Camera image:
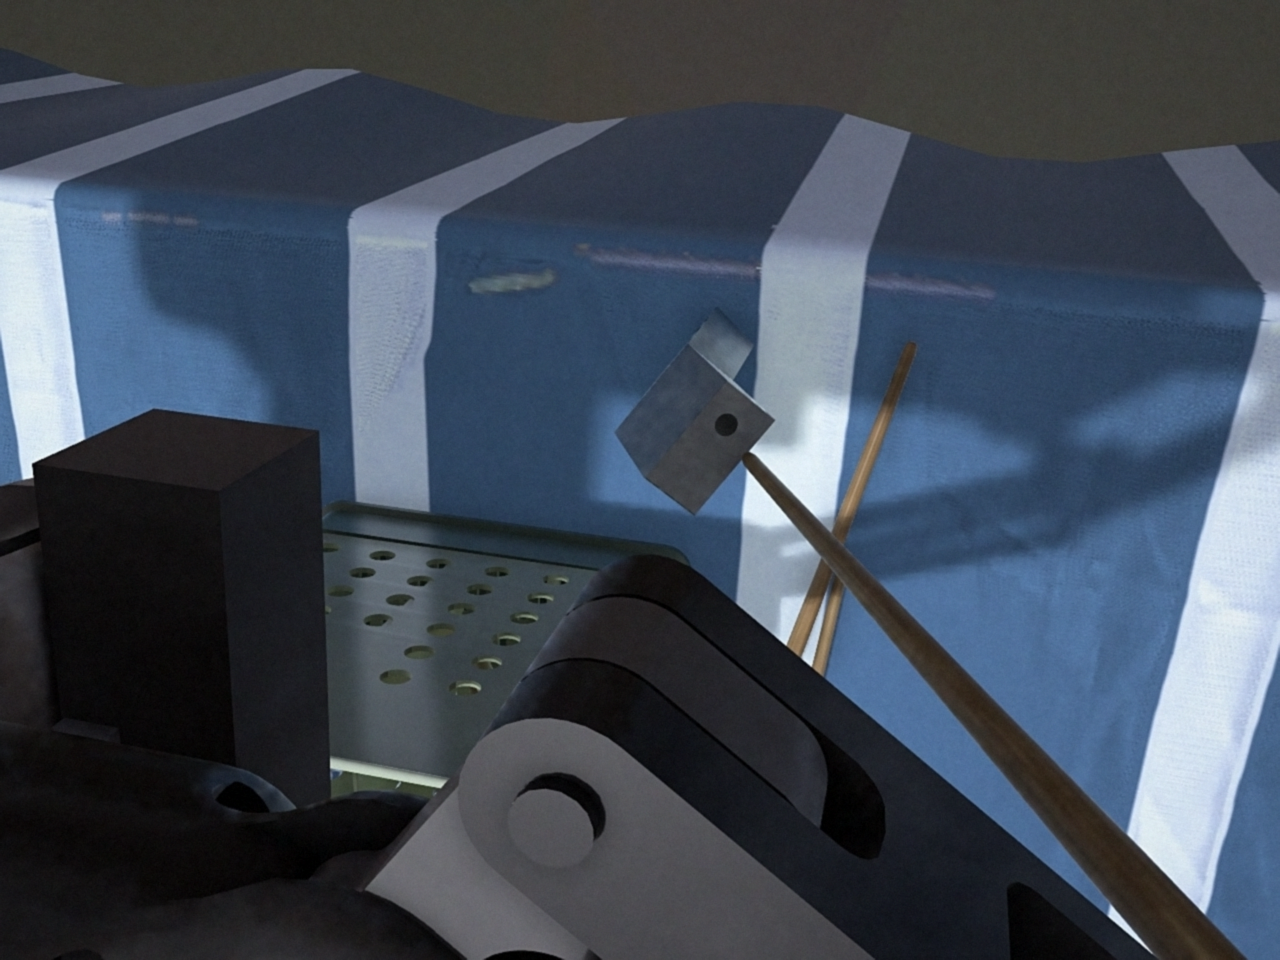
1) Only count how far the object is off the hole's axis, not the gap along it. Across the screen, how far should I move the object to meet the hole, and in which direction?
5.0 mm to the left

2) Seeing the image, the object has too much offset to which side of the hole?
The right

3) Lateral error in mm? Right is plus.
5.0 mm

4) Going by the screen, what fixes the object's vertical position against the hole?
Bring it higher

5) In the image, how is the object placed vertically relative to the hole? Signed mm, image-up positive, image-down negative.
-8.2 mm

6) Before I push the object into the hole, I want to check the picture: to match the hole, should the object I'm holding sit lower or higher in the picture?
higher
